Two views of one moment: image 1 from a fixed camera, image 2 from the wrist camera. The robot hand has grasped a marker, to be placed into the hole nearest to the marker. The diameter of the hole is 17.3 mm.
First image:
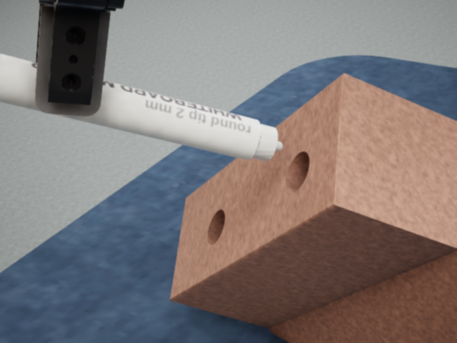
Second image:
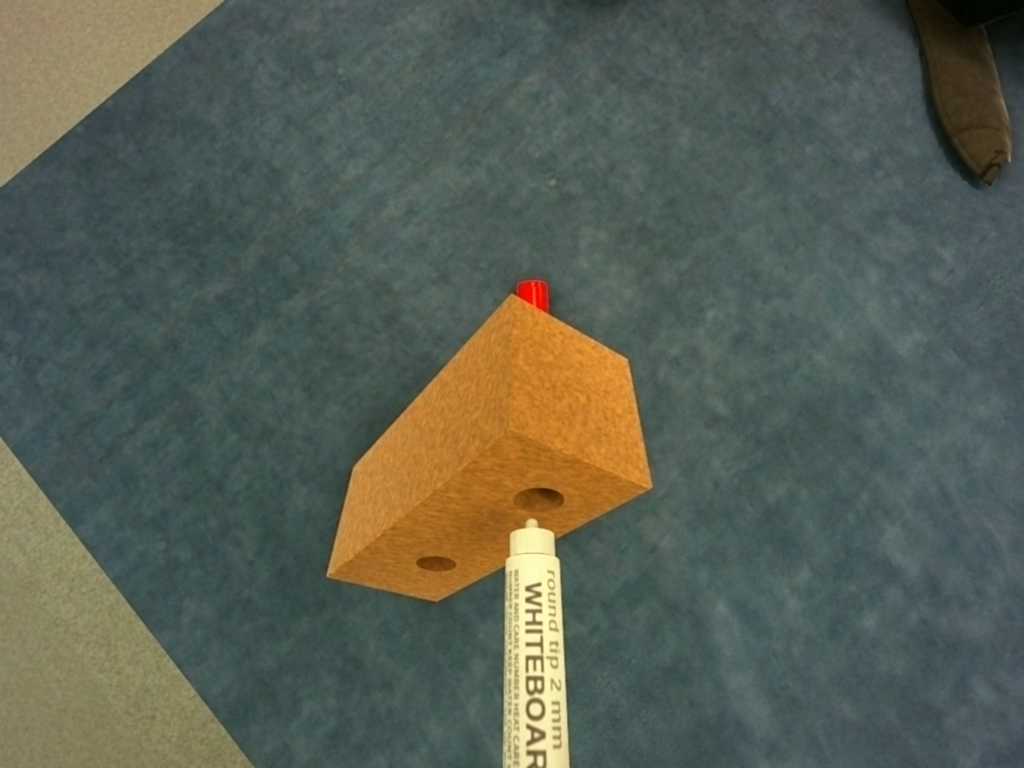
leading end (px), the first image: (282, 147)
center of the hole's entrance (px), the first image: (297, 172)
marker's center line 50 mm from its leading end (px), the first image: (161, 117)
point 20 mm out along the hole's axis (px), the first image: (253, 156)
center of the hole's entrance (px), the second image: (538, 500)
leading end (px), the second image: (531, 518)
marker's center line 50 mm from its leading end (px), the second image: (535, 707)
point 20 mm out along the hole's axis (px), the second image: (540, 558)
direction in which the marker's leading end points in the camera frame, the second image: [0.00, -0.83, 0.56]
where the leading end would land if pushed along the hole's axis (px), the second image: (531, 490)
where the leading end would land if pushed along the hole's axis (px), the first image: (303, 155)

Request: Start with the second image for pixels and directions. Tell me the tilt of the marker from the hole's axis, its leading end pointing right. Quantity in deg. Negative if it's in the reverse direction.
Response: 0

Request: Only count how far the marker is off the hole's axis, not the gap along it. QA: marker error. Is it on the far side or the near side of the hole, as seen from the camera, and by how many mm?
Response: Near side, 6.6 mm

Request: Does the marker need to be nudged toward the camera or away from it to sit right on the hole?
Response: Away from it

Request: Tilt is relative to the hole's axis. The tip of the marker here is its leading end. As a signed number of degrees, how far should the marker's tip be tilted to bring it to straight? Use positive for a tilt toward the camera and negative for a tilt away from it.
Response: -7°

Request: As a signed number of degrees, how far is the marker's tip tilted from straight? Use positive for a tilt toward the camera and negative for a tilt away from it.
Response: +7°

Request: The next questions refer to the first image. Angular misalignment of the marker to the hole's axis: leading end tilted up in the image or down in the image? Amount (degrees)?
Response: up, 6 degrees

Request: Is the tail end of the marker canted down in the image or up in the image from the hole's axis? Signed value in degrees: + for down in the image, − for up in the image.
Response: +6
